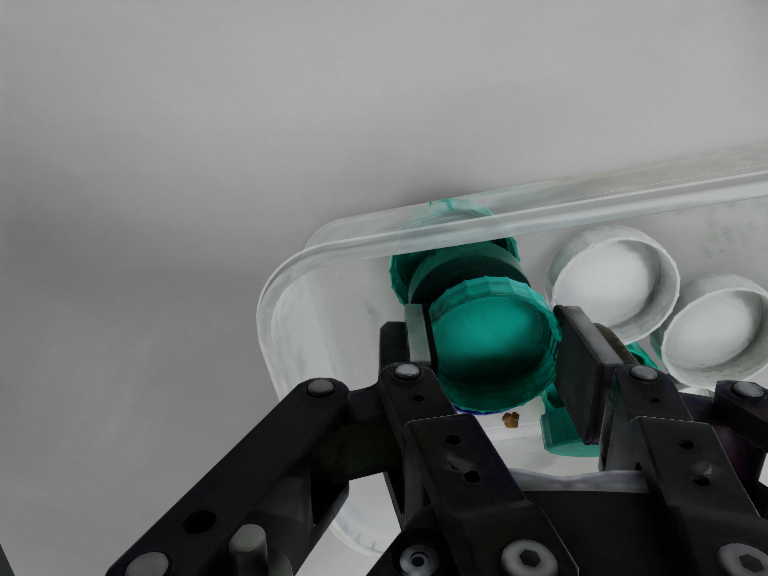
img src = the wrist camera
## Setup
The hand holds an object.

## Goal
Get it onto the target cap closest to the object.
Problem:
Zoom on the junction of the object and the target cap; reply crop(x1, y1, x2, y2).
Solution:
crop(340, 180, 620, 460)
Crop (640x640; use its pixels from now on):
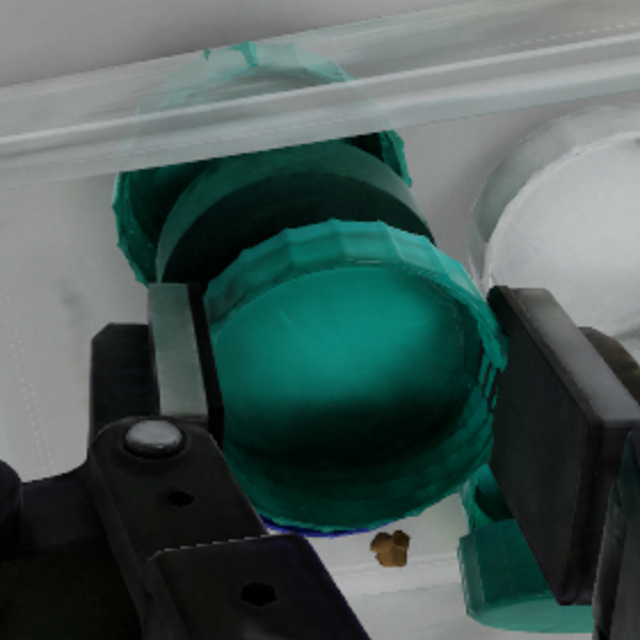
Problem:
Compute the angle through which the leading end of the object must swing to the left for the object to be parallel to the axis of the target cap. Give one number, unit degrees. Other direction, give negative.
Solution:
-1
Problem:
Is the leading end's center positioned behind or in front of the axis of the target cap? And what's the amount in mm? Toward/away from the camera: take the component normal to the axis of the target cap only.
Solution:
behind, 5.6 mm
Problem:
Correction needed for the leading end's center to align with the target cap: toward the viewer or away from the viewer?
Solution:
toward
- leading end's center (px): (333, 350)
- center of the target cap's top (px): (301, 303)
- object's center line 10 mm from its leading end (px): (345, 394)
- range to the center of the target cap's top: 17.1 cm
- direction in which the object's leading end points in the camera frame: [0.01, -0.47, 0.88]
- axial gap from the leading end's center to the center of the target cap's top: 4.1 mm
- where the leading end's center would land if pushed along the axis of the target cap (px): (329, 334)
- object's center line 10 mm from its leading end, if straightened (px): (344, 394)
